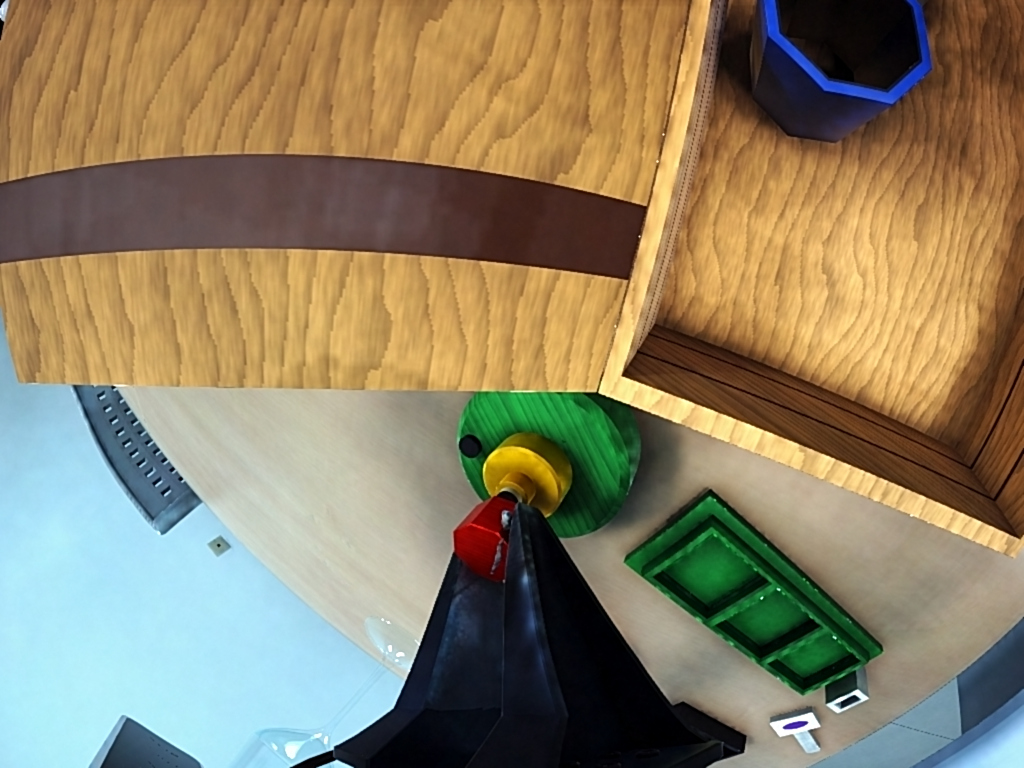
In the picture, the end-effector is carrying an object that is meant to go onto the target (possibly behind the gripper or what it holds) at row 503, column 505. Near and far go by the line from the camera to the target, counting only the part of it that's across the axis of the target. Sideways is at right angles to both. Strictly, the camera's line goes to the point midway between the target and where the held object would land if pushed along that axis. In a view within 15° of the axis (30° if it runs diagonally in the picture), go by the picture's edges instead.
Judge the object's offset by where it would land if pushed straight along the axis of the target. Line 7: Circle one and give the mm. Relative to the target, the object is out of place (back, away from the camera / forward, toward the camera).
Forward, toward the camera, 3 mm
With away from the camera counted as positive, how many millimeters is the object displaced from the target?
-3 mm
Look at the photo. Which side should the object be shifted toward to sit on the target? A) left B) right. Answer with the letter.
A
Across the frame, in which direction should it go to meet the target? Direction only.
left
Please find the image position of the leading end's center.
(507, 524)
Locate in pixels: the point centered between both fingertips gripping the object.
(500, 524)
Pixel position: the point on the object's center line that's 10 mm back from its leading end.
(491, 544)
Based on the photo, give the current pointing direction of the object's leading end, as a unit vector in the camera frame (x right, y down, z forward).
[0.43, -0.35, 0.83]
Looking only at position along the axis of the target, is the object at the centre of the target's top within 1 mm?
no
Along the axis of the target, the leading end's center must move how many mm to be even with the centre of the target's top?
10 mm
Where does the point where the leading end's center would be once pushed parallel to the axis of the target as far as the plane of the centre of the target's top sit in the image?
(521, 506)
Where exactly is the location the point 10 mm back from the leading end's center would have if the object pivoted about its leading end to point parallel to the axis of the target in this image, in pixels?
(491, 544)
